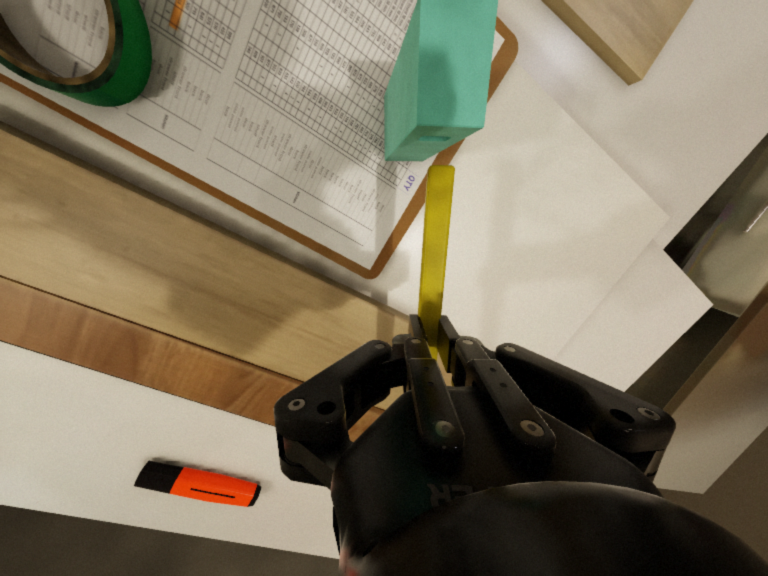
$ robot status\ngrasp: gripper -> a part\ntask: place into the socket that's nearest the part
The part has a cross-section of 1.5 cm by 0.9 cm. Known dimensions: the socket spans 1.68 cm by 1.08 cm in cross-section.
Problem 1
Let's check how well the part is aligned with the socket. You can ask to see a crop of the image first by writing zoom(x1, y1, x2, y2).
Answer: zoom(350, 120, 510, 280)
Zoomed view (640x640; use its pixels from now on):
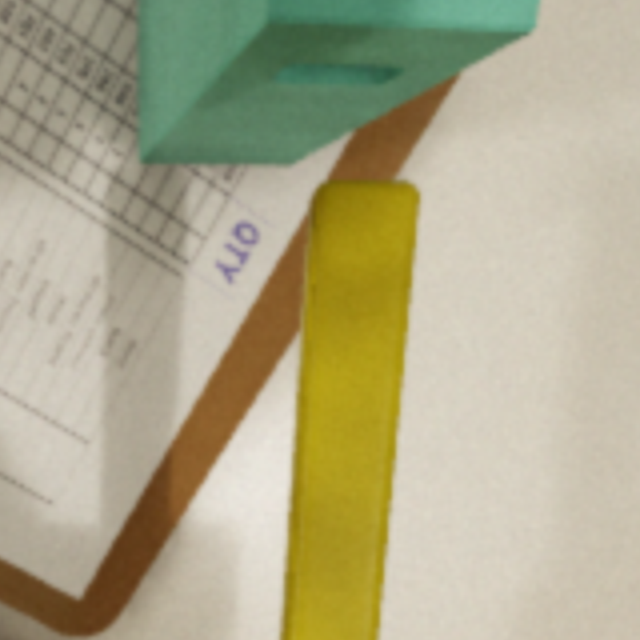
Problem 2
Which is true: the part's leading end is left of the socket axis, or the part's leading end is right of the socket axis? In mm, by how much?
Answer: Right, 5 mm
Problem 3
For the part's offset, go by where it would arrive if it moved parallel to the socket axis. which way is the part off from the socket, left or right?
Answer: right
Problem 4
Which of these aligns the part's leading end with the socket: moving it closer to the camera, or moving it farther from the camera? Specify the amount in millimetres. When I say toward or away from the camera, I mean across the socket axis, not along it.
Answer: Hard to tell from this view: somewhere between 10 mm closer and 0 mm. I'd look again from closer, or from another side.
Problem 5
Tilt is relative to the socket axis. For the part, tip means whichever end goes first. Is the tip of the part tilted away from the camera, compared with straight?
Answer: Yes
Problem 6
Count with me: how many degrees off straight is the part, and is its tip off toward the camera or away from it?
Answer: 4 degrees, away from the camera.
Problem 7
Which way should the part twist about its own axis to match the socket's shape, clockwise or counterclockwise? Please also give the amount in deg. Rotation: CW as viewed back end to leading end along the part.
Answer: Clockwise, 10 degrees
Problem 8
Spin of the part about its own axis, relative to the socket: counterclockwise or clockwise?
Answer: Counterclockwise
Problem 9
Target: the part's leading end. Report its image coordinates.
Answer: (364, 183)
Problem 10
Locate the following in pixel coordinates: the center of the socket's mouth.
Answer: (337, 75)
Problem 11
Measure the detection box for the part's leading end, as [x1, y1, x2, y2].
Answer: [312, 176, 419, 190]
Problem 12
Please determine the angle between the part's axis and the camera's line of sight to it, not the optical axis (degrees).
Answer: 79 degrees
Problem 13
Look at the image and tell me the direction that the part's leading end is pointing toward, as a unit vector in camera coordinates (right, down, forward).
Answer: [0.02, -0.96, -0.27]
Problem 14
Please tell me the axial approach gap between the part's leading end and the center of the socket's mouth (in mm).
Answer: 13 mm
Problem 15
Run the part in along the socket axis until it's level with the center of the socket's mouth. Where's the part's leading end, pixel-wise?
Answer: (371, 76)
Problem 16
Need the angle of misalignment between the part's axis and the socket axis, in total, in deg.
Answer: 4 degrees
